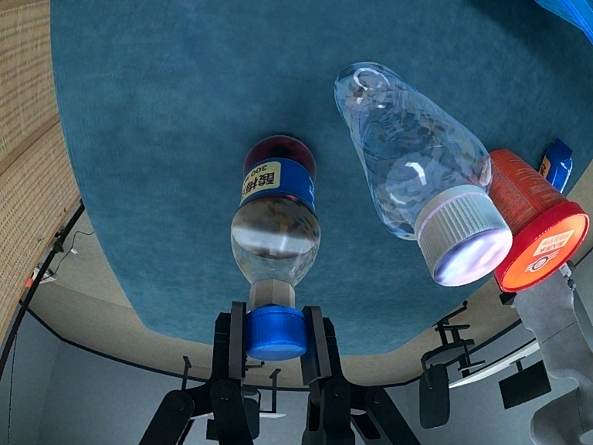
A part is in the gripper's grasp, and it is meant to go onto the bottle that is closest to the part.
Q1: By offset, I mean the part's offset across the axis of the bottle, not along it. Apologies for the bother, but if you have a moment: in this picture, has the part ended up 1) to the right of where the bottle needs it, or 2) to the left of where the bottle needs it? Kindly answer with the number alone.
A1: 1
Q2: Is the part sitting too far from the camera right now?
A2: No
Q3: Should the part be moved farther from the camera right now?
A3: Yes
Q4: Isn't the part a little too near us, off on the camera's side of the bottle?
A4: Yes
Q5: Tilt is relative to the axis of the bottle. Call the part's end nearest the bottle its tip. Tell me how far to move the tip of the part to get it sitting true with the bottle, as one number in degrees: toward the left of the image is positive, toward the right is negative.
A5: -5.2°
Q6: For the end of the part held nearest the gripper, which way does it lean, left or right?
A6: right
